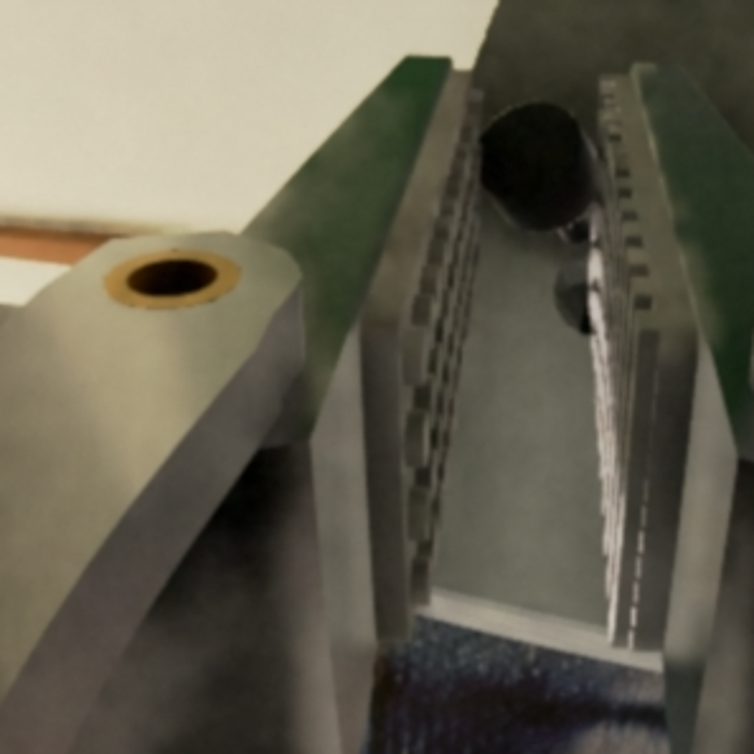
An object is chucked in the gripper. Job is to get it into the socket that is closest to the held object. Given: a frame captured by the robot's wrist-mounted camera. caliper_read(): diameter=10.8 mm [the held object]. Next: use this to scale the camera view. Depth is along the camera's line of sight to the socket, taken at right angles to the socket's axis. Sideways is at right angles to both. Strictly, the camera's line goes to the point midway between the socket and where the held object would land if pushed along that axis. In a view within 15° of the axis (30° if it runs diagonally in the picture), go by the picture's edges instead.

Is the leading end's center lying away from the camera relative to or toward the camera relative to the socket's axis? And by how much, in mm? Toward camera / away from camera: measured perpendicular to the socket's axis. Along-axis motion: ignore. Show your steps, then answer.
Leading end at (578, 232), socket at (607, 285)
Gap along the axis ≈ 4.1 mm
Pushed straight in, it lands at (589, 250)
Its miss has a component of 38.6 px away from the camera
Scale that way ≈ 7.98 px/mm
Offset = 38.6 / 7.98 = 4.8 mm
Final answer: away, 4.8 mm
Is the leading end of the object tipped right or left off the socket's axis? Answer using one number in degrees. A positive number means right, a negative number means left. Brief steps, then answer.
Leading end at (578, 232)
10 mm back along its center line: (546, 181)
If it were straight, that would be at (548, 181)
The difference has a component of 1.5 px left
At about 10.34 px/mm, that's 1.5 / 10.34 = 0.1 mm
Its back end leans asin(0.1 / 10) = 1° that way, so its leading end points right
Final answer: 1
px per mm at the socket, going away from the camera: 8.2
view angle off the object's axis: 36°
